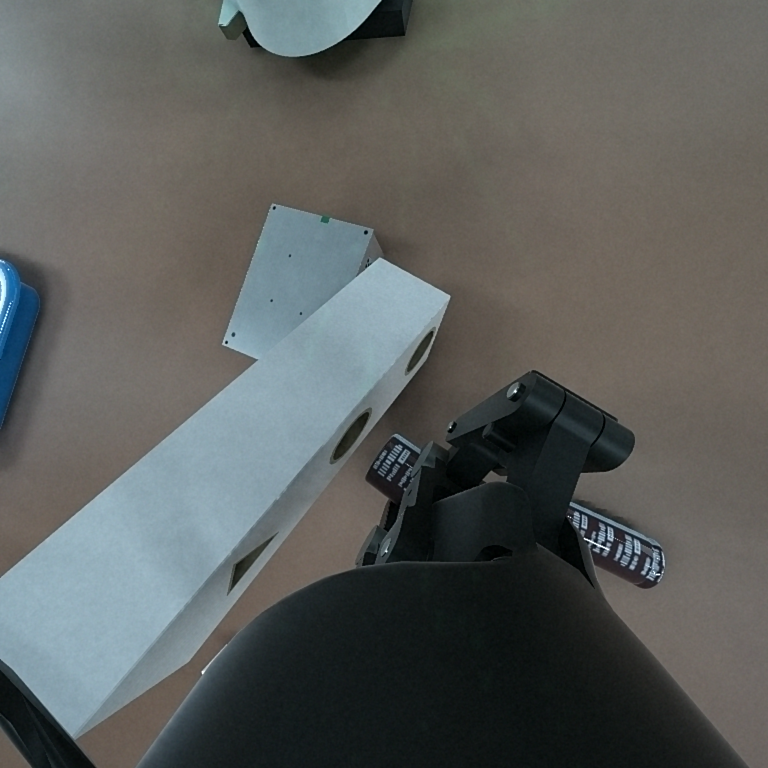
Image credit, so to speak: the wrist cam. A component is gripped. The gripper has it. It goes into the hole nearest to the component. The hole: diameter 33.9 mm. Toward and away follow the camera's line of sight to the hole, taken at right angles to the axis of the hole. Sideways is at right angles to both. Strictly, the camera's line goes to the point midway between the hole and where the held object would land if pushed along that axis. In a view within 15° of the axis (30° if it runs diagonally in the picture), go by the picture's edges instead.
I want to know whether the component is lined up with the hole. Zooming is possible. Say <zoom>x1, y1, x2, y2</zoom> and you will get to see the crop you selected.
<zoom>340, 410, 450, 520</zoom>
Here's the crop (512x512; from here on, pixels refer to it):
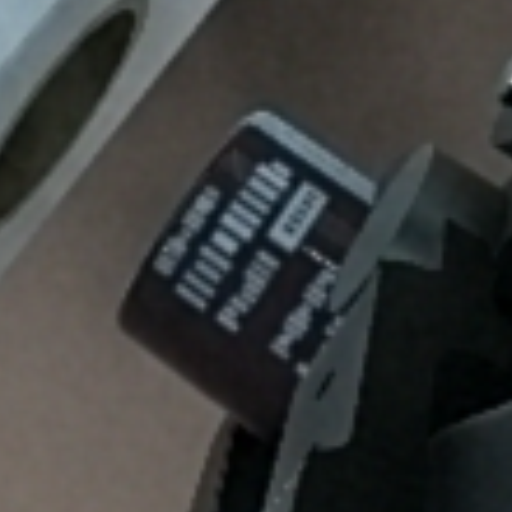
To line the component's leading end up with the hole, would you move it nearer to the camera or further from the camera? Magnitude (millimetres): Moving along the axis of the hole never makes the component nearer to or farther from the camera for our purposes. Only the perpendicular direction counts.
Unclear from this view: somewhere between 8.0 mm nearer and 4.0 mm further. I'd look again from closer, or from another side.
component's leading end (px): (187, 214)
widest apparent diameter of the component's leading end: 263 px
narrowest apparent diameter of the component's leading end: 27 px
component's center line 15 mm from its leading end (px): (286, 285)
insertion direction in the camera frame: [-0.81, -0.54, 0.22]
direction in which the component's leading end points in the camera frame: [-0.82, -0.53, 0.23]
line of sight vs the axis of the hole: 78 deg
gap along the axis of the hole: 20.2 mm
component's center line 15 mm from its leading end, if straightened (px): (285, 286)
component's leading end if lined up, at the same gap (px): (184, 214)
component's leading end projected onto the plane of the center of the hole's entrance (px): (60, 121)
